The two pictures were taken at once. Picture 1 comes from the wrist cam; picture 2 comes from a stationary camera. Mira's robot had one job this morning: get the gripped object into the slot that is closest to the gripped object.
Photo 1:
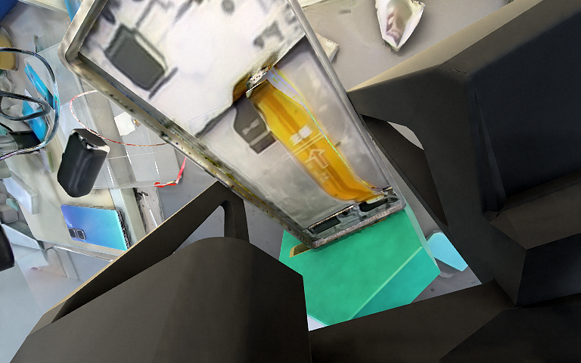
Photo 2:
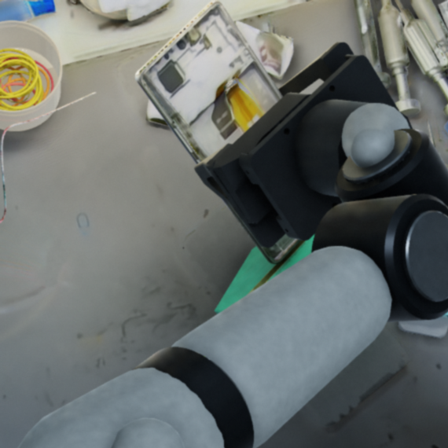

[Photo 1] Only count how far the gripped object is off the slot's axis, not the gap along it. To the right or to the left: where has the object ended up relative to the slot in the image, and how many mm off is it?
To the right, 16.9 mm
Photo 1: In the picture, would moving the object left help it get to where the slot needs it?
Yes
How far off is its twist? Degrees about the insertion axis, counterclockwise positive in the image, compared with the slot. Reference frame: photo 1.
+5
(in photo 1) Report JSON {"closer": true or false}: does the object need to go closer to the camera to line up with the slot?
{"closer": false}
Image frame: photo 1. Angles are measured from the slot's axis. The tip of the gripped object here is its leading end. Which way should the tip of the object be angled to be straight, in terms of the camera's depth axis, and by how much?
Toward the camera, 9°
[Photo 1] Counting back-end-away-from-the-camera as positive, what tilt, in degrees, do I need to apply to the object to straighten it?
9 degrees
